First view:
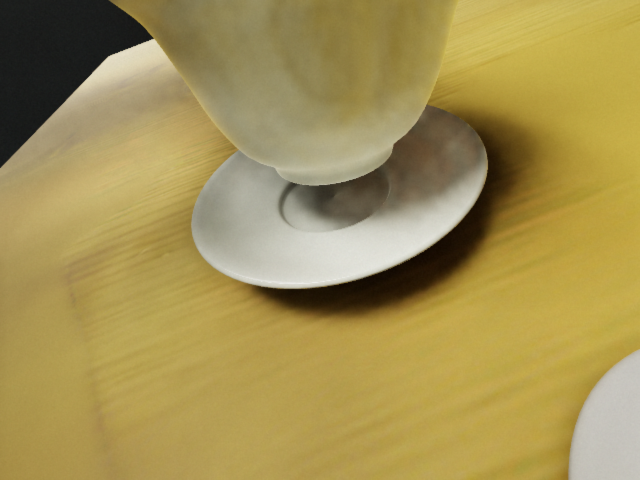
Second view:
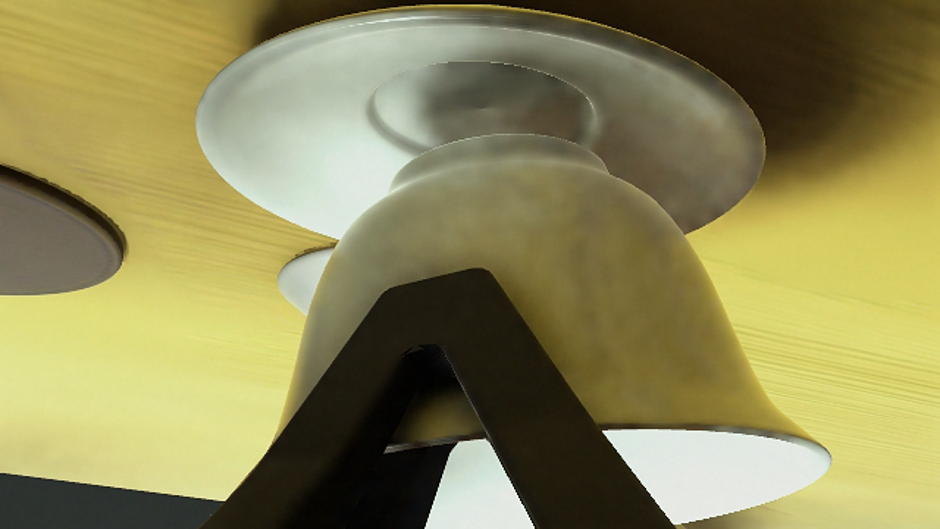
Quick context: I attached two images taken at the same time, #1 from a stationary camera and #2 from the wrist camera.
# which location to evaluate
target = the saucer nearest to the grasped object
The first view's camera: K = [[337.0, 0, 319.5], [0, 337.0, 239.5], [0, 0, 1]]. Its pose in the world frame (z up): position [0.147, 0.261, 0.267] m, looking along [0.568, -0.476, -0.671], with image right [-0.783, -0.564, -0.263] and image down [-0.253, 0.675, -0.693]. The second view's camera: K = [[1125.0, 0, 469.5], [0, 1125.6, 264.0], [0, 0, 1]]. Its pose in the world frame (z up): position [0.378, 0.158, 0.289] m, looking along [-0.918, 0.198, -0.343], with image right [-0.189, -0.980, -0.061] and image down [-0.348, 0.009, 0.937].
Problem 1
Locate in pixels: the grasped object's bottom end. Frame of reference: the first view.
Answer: (333, 156)

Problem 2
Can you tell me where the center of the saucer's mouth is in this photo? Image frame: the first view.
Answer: (327, 168)

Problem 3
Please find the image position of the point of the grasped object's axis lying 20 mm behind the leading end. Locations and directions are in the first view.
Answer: (321, 90)

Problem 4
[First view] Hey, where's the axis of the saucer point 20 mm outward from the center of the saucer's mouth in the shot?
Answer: (309, 108)

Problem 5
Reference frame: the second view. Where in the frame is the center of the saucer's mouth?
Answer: (479, 168)

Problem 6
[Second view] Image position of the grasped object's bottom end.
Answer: (497, 185)

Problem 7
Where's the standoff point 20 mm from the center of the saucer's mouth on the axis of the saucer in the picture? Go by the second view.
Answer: (472, 282)

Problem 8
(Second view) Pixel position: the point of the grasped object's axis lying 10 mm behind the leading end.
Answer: (502, 241)

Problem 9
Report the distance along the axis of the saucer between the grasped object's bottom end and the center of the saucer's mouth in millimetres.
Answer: 2.6 mm

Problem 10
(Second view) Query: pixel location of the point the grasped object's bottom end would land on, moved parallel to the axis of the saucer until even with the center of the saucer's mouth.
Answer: (498, 171)

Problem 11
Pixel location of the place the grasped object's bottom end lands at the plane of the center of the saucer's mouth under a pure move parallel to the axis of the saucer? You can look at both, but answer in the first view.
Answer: (335, 163)

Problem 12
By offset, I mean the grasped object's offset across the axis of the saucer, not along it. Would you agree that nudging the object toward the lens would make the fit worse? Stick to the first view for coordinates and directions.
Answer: No

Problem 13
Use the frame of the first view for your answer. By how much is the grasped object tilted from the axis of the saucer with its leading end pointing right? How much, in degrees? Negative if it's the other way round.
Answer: -5

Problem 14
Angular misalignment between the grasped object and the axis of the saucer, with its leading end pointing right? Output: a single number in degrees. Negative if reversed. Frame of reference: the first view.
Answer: -5

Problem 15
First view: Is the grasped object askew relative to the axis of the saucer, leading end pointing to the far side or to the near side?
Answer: near side

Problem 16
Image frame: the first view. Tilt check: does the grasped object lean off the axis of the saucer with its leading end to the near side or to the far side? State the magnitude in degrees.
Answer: near side, 6°
